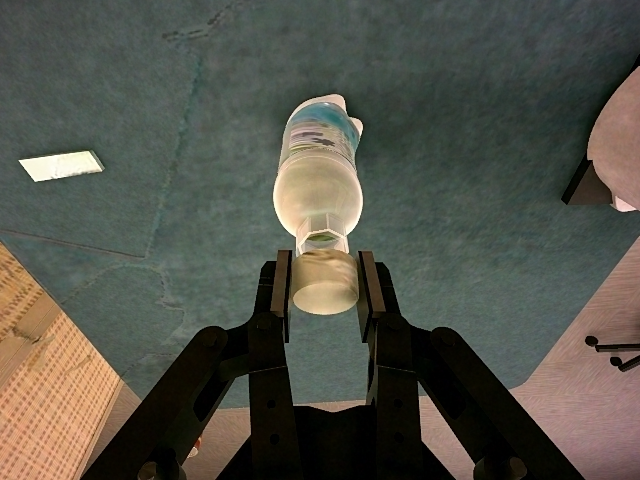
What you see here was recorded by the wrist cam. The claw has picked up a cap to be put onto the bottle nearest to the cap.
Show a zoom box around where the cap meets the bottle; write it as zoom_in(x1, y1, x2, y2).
zoom_in(270, 220, 370, 320)
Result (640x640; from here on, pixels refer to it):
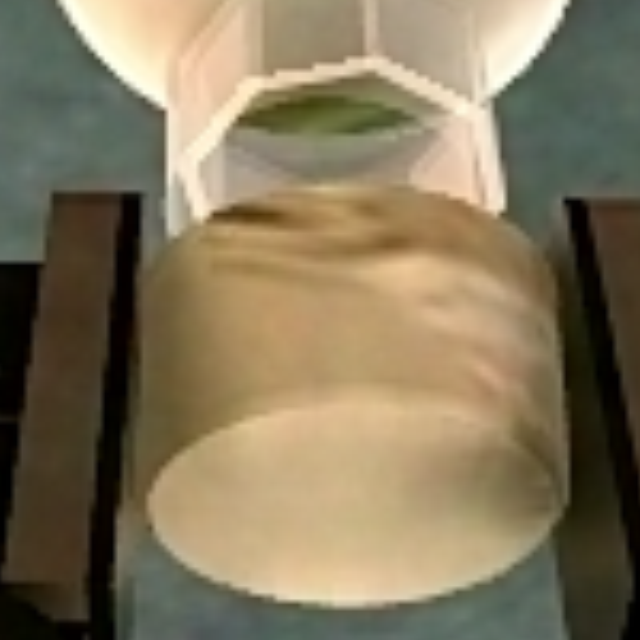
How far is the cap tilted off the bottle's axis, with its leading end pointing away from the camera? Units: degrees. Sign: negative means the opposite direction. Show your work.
If it were straight, the cap would be seen about 45° from end-on
It's seen about 56° from end-on
Its rear end leans 56 - 45 = 11° away from the camera, so its leading end points toward the camera
=> -11
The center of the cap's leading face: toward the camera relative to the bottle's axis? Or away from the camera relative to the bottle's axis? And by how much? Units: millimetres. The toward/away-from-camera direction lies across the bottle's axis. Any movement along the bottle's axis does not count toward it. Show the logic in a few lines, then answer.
Leading end at (349, 311), bottle at (344, 185)
Gap along the axis ≈ 10.9 mm
Pushed straight on, it lands at (343, 212)
Its miss has a component of 27.6 px away from the camera
Scale that way ≈ 9.38 px/mm
Offset = 27.6 / 9.38 = 2.9 mm
=> 2.9 mm away
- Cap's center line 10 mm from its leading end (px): (351, 426)
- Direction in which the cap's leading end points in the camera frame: [-0.01, -0.77, 0.63]
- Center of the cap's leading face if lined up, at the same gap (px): (349, 283)
